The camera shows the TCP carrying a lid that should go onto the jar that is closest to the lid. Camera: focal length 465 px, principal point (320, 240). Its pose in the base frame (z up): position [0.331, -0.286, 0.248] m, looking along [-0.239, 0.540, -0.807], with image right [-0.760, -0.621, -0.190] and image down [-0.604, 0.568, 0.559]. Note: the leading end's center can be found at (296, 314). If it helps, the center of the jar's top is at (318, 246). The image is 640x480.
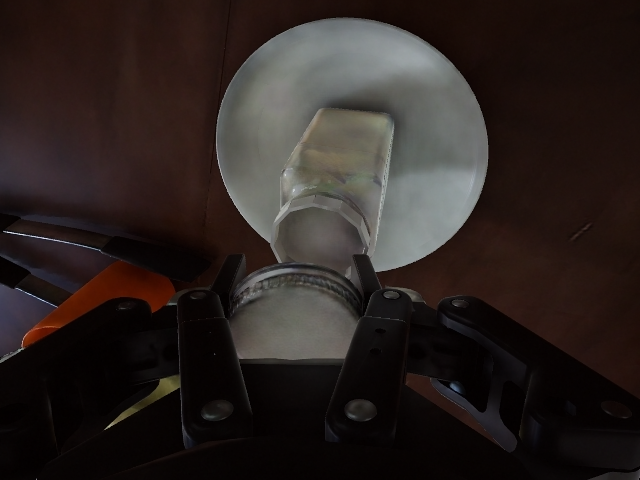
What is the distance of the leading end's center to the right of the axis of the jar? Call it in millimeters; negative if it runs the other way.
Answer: 1
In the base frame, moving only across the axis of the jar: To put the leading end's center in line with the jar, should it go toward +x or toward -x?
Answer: +x
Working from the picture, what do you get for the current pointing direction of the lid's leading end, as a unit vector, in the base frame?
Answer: [0.15, 0.12, -0.98]
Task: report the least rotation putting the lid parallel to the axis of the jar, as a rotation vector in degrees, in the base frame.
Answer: [-7, 9, 0]
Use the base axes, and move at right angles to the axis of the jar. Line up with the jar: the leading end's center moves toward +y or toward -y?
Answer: -y
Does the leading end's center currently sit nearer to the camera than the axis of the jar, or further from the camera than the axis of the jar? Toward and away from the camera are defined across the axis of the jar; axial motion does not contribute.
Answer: further
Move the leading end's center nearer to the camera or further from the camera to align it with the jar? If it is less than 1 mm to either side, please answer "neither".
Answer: nearer
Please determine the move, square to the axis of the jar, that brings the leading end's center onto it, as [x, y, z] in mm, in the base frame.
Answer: [1.1, -1.1, 0.0]
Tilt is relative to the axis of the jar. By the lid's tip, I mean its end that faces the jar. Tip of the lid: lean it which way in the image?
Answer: Right
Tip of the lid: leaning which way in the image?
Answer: Left
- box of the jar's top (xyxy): [270, 204, 367, 285]
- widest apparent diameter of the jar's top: 99 px
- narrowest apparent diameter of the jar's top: 79 px
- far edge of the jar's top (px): (306, 282)
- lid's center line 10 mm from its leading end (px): (295, 337)
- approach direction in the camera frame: [0.19, -0.56, 0.81]
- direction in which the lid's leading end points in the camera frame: [0.00, -0.57, 0.82]
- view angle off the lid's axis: 44.2°
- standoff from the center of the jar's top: 36 mm
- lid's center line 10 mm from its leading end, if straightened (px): (289, 337)
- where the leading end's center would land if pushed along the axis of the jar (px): (318, 250)
